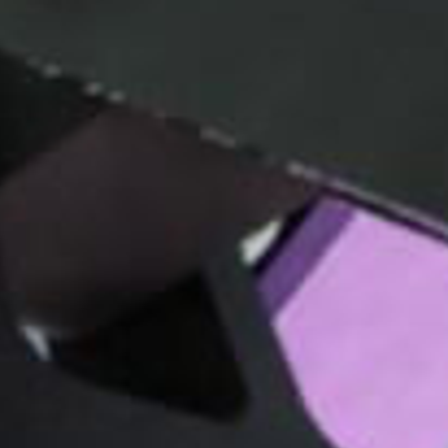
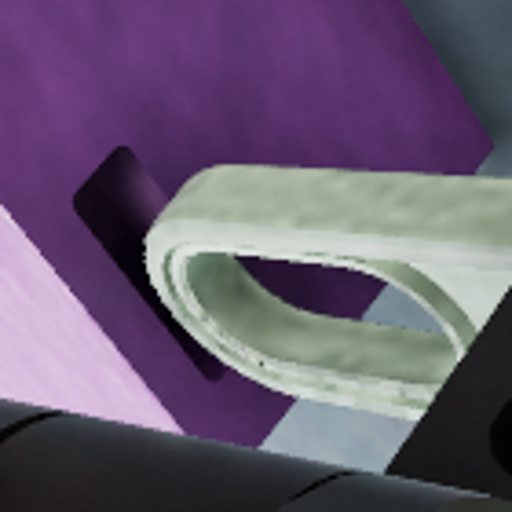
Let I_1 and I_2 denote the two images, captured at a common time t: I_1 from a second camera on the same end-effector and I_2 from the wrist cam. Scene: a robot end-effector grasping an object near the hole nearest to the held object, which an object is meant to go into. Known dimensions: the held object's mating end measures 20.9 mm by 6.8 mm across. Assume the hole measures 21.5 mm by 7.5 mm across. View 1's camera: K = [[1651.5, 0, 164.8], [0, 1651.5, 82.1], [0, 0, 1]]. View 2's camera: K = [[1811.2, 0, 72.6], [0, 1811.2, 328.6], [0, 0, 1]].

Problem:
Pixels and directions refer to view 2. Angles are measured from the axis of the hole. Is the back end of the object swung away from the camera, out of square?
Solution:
Yes

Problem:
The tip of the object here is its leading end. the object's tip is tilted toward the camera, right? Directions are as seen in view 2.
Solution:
yes

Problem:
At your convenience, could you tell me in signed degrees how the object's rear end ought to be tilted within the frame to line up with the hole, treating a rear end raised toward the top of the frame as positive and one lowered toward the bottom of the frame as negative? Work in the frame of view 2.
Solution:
+4°

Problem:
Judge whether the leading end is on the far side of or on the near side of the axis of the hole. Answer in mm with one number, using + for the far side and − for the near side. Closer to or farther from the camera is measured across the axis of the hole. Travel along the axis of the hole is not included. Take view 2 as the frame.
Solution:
+0.1

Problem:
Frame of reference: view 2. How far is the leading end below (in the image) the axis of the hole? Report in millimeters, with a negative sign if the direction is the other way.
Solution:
+0.5
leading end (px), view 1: (248, 235)
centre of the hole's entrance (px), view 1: (255, 238)
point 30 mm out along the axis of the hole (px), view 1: (6, 193)
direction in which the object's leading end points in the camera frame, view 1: [0.70, 0.33, 0.63]
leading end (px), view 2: (180, 272)
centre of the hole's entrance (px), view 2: (169, 266)
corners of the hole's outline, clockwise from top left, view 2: (123, 139), (263, 326), (213, 388), (67, 201)
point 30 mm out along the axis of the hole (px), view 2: (425, 272)
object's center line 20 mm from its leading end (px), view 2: (367, 297)
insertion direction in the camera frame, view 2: [-0.55, -0.04, 0.84]
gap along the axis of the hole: 1.4 mm
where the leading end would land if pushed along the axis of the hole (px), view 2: (170, 272)
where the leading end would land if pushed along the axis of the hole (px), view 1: (258, 237)
